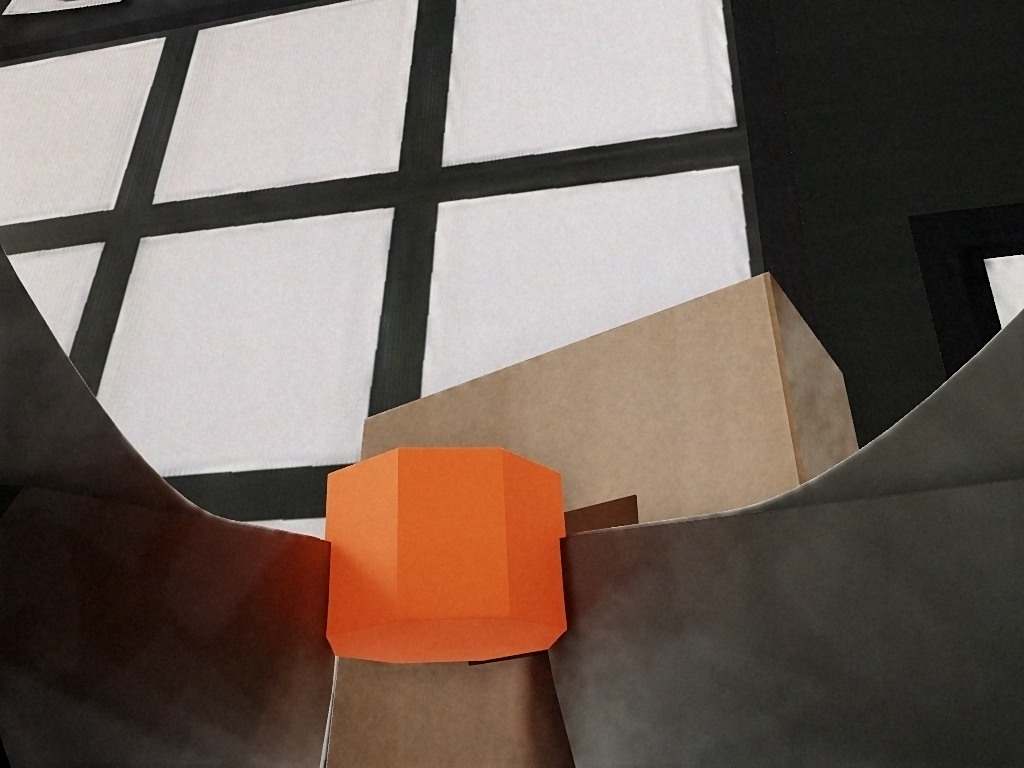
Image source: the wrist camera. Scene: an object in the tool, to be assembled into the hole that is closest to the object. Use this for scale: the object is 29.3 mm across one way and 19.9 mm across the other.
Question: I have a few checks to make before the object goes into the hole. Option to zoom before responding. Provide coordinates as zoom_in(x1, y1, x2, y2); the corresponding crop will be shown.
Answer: zoom_in(250, 288, 730, 768)
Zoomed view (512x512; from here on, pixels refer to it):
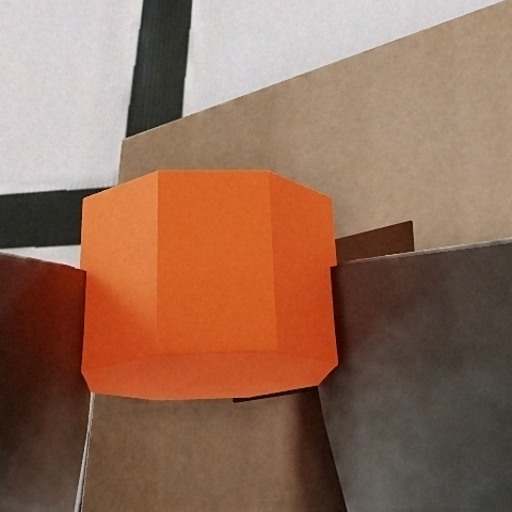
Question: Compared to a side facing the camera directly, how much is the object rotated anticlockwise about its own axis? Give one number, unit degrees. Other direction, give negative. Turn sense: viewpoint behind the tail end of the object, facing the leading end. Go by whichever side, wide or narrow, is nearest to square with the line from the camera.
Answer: 21
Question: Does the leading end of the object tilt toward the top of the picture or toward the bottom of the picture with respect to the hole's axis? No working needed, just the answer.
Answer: up
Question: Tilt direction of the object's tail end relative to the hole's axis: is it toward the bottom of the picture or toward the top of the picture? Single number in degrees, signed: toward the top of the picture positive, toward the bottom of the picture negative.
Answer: -6
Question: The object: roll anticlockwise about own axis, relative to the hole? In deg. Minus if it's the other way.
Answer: 0
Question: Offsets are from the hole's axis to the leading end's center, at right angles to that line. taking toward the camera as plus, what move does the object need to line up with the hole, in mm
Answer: -2.2 mm
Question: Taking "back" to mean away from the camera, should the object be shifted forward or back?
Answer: back
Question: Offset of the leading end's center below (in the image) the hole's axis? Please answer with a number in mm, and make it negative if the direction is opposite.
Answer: 2.0
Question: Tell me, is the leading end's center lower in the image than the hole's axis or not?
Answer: yes
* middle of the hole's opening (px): (321, 313)
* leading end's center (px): (283, 312)
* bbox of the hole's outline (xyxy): [232, 219, 423, 403]
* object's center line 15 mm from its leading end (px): (205, 292)
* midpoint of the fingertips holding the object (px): (196, 300)
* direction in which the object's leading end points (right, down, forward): [0.61, 0.32, 0.72]
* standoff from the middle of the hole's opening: 10.5 mm
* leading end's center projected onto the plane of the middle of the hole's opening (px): (326, 332)
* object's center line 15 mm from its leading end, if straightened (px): (210, 279)
